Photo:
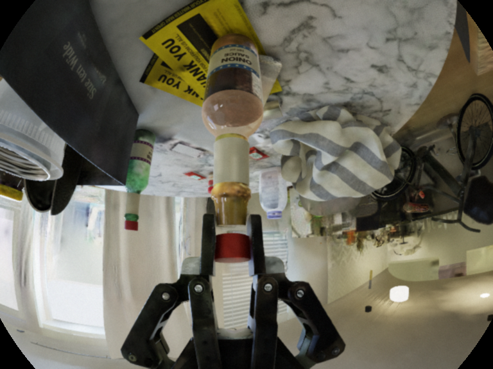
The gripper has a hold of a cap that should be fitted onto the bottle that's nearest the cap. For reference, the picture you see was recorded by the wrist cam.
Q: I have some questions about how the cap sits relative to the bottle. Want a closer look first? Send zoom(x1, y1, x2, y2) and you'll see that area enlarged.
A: zoom(180, 190, 280, 290)
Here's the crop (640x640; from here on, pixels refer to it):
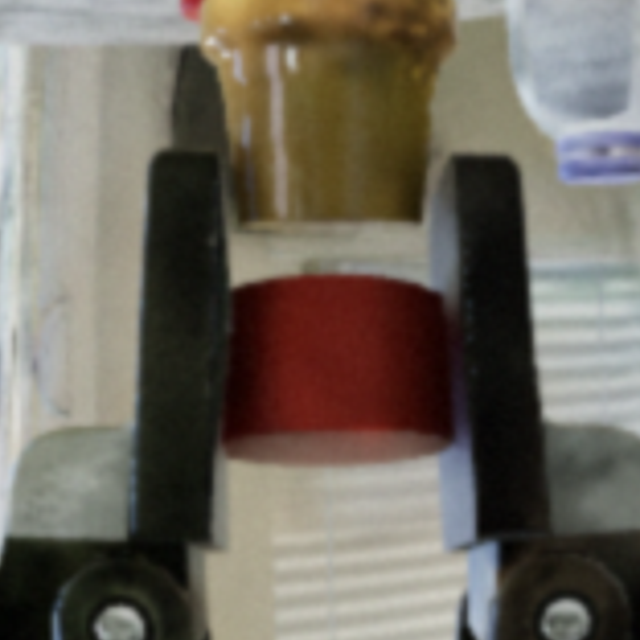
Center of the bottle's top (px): (330, 227)
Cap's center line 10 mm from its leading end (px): (330, 404)
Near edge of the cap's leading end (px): (327, 272)
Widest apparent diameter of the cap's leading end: 234 px
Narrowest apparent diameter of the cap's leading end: 64 px
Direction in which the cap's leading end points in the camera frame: [-0.05, -0.85, 0.52]
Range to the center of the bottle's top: 12.3 cm
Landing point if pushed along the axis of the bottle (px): (327, 228)
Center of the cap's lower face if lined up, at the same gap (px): (331, 307)

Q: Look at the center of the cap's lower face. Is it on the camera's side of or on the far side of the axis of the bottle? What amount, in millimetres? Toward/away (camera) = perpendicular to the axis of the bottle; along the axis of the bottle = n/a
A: Hard to tell from this view: probably between 18.0 mm to the camera's side and 5.0 mm to the far side. A closer look or another angle would help.

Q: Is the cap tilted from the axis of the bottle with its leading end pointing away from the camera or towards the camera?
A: Away

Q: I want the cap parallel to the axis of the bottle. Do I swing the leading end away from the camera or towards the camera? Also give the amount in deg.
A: 15° towards

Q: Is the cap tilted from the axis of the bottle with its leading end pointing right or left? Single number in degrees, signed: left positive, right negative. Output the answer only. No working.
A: 0
